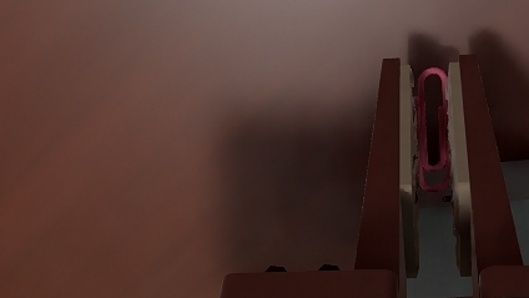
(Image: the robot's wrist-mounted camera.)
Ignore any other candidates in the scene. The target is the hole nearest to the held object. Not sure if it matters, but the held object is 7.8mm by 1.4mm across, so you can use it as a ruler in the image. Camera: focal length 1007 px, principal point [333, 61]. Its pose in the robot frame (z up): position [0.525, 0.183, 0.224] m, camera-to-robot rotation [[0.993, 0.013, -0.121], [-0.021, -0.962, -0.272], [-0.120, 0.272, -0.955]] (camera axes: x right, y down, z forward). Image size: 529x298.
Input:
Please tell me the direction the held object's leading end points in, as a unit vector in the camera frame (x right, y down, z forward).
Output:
[0.07, 0.96, 0.29]

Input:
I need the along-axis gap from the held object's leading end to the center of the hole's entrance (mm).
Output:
1.1

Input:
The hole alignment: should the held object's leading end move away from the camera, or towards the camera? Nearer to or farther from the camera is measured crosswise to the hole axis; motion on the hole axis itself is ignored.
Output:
Towards

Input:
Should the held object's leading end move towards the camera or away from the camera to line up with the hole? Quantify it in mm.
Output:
2.0 mm towards

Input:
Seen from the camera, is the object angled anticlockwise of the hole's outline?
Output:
Yes

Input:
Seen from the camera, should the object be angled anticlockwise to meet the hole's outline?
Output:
No

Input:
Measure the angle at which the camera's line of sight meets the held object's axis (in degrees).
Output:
66

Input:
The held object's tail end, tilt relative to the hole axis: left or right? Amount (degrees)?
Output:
4° right

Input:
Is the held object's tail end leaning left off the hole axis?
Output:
No

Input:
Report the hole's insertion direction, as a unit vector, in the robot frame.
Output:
[0.12, -0.99, 0.00]

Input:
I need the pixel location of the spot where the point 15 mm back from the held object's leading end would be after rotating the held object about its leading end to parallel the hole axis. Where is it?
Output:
[427, 126]

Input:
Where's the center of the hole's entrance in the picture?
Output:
[465, 197]

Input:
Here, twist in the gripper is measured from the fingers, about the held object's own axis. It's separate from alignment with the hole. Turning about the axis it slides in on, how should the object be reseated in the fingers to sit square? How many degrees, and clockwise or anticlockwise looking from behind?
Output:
17 degrees clockwise

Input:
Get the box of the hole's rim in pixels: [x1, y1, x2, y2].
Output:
[443, 192, 488, 201]

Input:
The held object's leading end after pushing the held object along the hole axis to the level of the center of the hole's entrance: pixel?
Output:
[436, 196]

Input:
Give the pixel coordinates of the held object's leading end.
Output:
[435, 192]

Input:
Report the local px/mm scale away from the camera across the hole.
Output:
1.9

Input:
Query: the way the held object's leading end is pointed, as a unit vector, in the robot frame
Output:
[0.05, -1.00, -0.02]

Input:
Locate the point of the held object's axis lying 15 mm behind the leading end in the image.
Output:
[432, 127]
